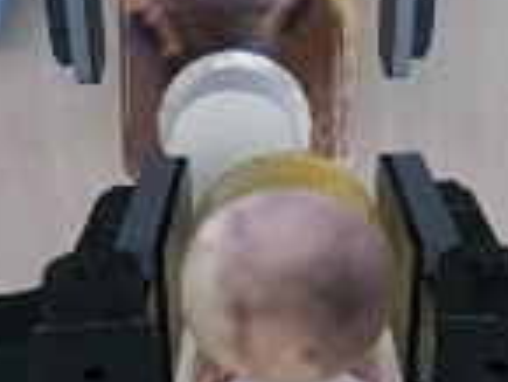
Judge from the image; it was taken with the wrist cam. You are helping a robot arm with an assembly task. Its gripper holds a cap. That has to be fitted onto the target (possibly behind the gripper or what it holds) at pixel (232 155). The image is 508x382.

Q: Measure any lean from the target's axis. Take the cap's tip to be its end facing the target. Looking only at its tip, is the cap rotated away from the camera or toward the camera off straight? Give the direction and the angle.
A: Away from the camera, 6°
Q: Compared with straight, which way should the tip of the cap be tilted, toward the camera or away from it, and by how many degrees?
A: Toward the camera, 6°
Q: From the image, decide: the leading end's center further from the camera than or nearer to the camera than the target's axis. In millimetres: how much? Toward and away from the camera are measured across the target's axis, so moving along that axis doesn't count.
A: 8.0 mm further
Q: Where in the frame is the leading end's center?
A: (285, 247)
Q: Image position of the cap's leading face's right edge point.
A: (383, 243)
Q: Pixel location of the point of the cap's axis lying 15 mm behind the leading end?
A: (287, 275)
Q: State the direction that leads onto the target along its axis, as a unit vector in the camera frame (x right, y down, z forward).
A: [-0.01, -0.16, 0.99]
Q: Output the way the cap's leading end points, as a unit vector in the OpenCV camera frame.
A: [0.02, -0.06, 1.00]
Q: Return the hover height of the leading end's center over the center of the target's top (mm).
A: 27.3
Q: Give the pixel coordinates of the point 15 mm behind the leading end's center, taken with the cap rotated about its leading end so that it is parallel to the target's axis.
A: (289, 284)
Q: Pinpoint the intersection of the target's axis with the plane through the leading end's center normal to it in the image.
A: (230, 203)
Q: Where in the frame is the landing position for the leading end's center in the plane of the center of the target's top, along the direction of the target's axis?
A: (279, 193)
